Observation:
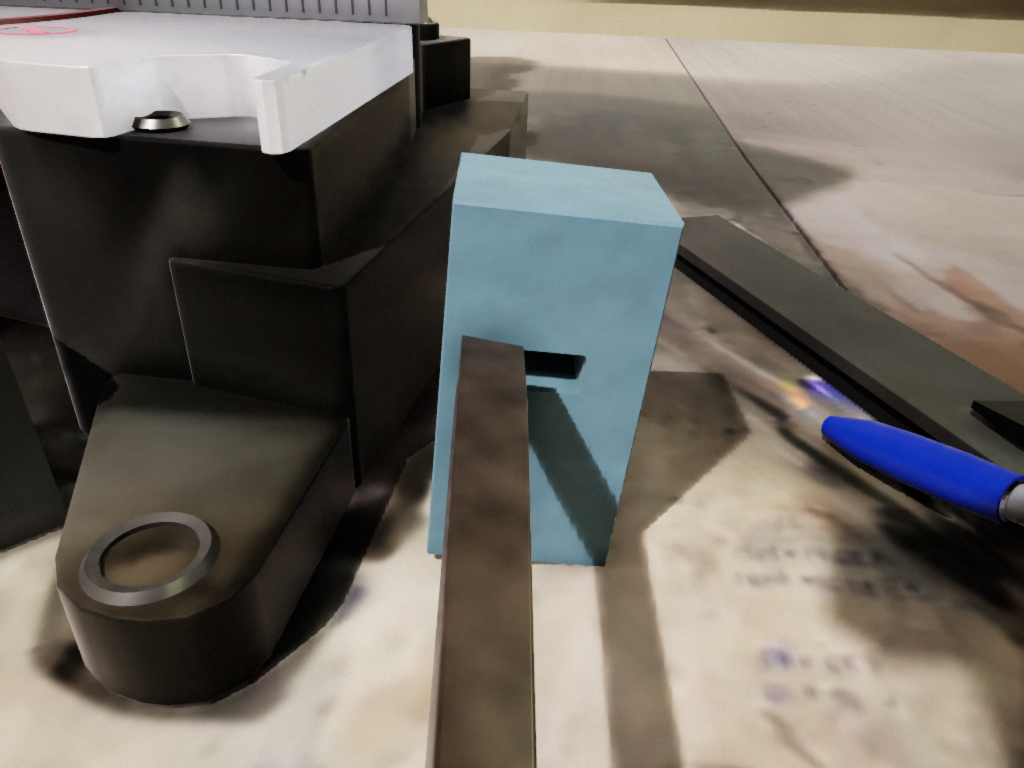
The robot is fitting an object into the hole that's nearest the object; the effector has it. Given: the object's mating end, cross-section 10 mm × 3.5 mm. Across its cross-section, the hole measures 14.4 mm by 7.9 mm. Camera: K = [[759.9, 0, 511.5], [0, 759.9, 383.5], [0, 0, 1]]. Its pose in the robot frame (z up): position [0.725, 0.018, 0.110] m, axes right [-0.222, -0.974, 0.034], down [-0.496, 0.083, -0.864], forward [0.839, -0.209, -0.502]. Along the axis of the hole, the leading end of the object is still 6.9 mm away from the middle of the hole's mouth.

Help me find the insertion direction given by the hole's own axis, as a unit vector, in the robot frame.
[0.98, -0.21, 0.00]
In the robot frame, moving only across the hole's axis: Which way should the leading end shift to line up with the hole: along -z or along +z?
-z
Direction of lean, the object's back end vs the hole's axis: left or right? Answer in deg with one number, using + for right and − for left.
-1
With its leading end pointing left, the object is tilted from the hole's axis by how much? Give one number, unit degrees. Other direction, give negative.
-1
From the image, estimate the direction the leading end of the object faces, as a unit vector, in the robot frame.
[0.97, -0.21, 0.08]
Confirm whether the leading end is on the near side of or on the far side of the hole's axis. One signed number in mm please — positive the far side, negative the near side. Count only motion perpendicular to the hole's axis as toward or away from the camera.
-9.8
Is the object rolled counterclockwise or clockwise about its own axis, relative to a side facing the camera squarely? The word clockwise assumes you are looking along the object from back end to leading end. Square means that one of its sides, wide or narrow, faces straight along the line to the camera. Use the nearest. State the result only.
Clockwise
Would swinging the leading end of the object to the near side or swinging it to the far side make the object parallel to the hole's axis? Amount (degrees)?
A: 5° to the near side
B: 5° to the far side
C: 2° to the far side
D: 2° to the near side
B
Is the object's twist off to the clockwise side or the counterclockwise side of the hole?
clockwise
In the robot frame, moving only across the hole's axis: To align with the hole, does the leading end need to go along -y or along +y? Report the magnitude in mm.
-y, 8.6 mm
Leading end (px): (492, 342)
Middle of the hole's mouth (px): (542, 372)
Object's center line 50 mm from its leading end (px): (485, 590)
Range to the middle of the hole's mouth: 13.2 cm
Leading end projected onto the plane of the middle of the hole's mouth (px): (493, 323)
